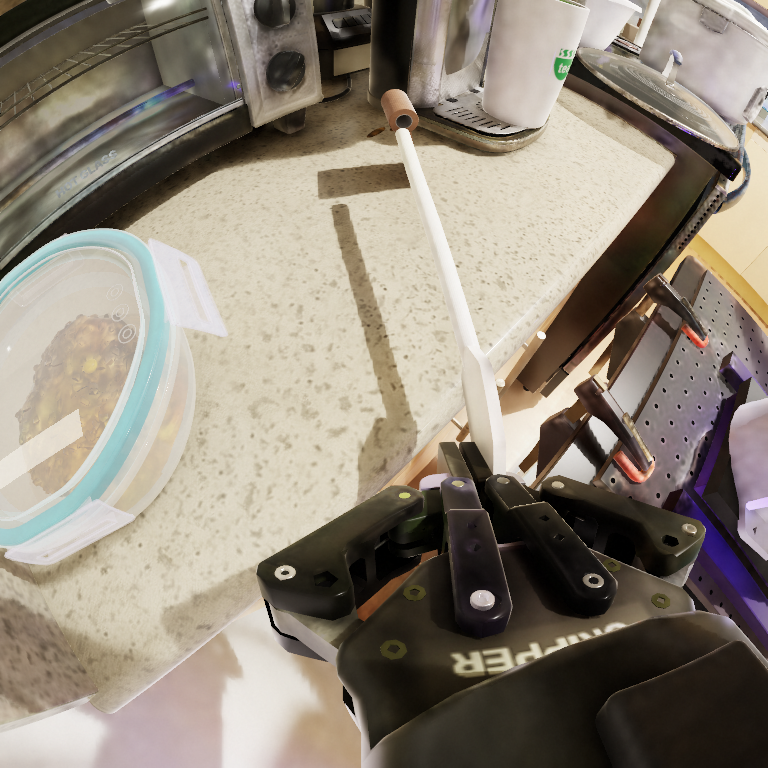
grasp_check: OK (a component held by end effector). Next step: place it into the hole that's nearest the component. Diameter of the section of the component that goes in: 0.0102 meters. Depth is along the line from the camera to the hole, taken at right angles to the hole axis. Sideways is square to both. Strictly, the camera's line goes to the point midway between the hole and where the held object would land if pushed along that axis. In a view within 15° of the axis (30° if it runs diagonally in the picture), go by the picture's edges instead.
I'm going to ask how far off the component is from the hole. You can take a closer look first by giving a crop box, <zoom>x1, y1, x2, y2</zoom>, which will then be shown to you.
<zoom>360, 70, 460, 170</zoom>
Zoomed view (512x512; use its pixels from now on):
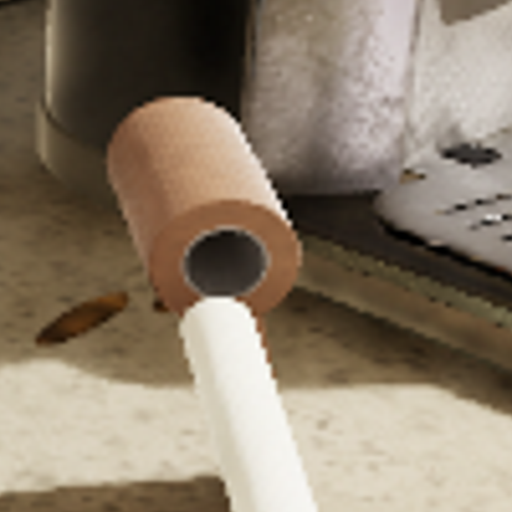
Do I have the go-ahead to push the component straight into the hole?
Not yet. Tilt the component's rear end 4° right and 5° towards the camera, pivoting on its leading end. Shift the component 5 mm right and 3 mm towards the camera. Then guide it straight in.
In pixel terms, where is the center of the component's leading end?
[215, 320]
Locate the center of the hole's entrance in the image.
[225, 263]
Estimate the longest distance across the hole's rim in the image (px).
81 px
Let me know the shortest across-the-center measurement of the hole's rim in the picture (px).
66 px
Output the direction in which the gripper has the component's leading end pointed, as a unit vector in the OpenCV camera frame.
[-0.12, -0.94, 0.31]
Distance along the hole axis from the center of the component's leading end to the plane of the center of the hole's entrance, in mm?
10 mm
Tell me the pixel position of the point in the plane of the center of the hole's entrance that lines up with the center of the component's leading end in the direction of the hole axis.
[202, 289]
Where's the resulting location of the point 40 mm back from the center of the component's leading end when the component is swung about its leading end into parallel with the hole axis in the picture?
[274, 465]
